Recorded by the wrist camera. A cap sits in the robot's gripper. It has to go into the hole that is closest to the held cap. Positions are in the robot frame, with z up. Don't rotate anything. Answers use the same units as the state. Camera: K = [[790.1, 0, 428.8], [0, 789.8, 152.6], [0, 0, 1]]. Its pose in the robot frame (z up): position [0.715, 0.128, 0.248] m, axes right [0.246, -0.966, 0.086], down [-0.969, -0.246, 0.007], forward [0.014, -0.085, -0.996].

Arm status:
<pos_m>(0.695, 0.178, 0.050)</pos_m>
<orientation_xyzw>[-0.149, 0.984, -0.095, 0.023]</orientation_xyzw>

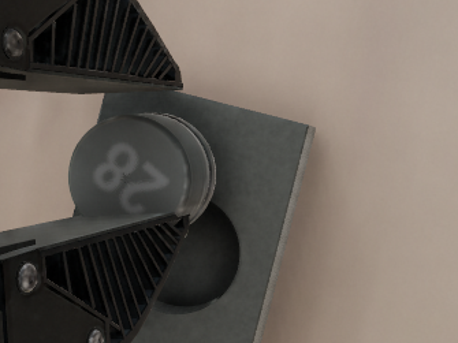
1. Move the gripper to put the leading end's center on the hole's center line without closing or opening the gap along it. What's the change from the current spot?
(-0.020, -0.008, 0.000)

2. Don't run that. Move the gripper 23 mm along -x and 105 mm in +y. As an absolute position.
(0.672, 0.283, 0.050)
